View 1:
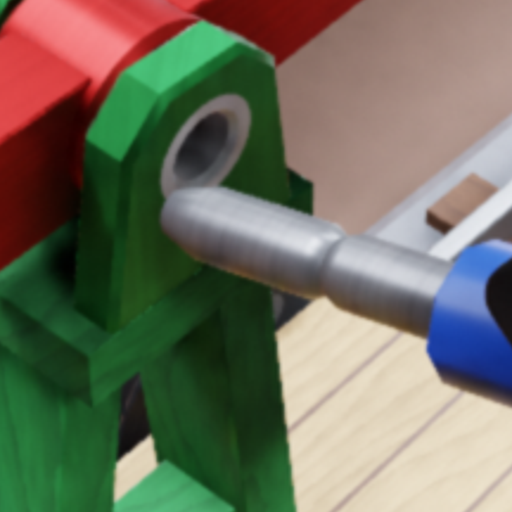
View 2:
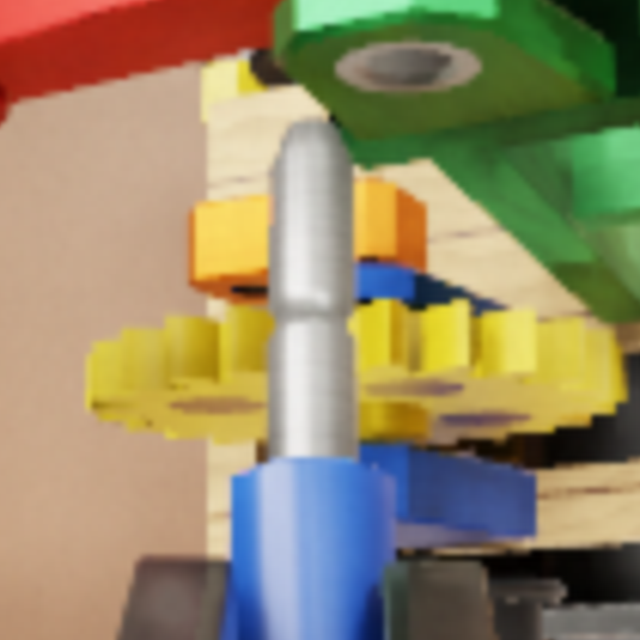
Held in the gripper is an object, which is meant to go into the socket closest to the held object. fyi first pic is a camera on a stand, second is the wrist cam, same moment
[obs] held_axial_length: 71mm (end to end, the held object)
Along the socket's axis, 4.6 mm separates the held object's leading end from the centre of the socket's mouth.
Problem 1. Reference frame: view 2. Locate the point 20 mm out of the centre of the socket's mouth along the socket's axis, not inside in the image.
(415, 302)

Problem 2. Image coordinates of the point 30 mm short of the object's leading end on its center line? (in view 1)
(452, 305)

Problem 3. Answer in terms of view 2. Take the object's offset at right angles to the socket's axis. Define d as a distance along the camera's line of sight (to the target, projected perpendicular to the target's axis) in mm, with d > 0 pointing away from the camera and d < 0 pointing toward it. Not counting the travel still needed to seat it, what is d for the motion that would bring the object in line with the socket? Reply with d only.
-2.8

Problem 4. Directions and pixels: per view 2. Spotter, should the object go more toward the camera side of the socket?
Yes

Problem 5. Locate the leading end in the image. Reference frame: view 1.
(176, 212)

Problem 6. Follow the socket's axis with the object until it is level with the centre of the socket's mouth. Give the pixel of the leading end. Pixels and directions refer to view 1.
(139, 188)

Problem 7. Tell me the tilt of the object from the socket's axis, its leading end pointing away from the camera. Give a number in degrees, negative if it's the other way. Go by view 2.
14

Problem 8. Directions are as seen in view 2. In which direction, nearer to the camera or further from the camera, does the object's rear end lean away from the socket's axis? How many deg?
Nearer, 14 deg

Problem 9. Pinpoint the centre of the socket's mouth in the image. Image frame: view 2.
(407, 66)

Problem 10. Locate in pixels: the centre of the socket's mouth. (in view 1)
(205, 149)

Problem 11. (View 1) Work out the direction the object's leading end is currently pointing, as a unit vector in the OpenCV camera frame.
[-0.88, -0.25, 0.40]

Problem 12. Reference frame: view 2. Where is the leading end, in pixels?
(312, 131)

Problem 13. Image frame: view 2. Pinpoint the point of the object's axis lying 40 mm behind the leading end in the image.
(312, 594)

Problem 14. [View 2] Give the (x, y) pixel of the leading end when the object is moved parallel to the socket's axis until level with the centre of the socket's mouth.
(311, 80)

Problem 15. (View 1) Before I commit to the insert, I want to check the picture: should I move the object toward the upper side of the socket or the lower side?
Move it toward the upper side in the picture.

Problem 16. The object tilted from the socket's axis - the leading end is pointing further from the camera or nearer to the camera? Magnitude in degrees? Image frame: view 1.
Further, 7 deg

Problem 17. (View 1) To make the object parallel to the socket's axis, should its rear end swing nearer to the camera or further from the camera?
Further
